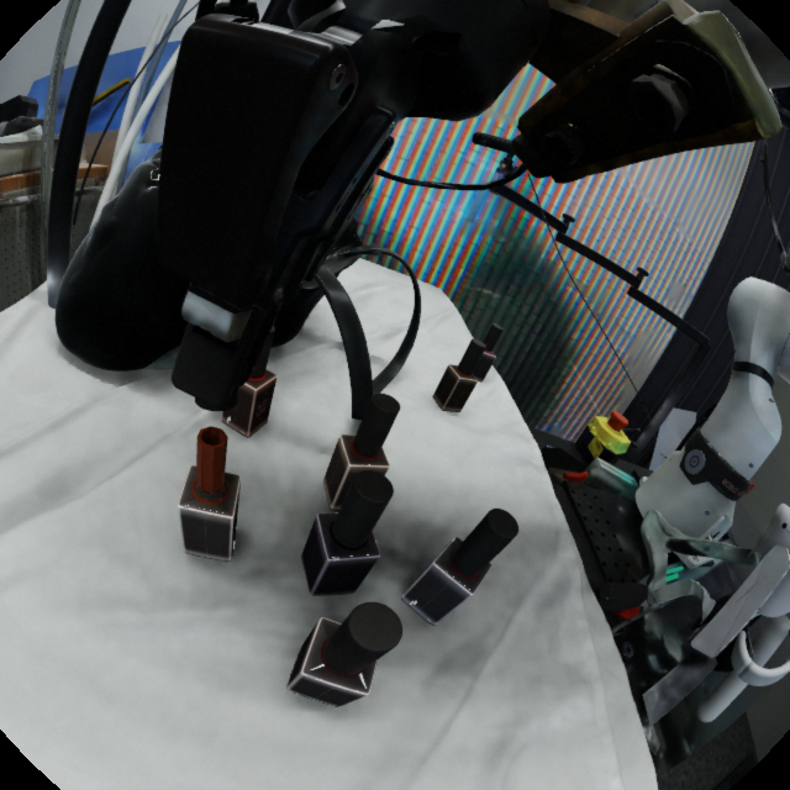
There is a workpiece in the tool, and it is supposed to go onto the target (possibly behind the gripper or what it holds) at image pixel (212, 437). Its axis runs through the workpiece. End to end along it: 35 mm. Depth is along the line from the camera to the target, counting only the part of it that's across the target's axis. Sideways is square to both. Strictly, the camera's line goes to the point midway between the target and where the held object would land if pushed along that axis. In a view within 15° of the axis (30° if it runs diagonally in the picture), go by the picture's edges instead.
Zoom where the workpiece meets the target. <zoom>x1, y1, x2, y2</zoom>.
<zoom>160, 340, 290, 470</zoom>
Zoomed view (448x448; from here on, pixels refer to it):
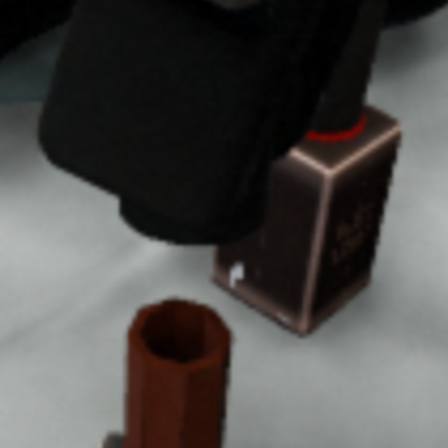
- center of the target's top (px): (179, 334)
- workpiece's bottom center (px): (194, 212)
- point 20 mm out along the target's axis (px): (190, 196)
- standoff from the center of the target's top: 16.1 mm
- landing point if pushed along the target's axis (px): (185, 319)
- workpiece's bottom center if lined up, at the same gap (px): (188, 225)
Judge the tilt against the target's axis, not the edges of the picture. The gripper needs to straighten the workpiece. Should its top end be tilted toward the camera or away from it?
toward
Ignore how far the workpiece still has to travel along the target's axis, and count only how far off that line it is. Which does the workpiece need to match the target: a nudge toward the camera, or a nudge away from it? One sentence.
It needs a nudge toward the camera.
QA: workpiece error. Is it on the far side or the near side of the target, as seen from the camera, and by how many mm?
Far side, 2.5 mm
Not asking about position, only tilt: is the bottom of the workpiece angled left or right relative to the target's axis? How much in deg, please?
right, 4°
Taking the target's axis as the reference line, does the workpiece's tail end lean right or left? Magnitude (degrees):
left, 4°
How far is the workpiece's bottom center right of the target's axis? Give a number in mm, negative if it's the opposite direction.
0.5
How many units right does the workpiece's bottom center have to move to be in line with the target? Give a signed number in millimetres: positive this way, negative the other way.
-0.5
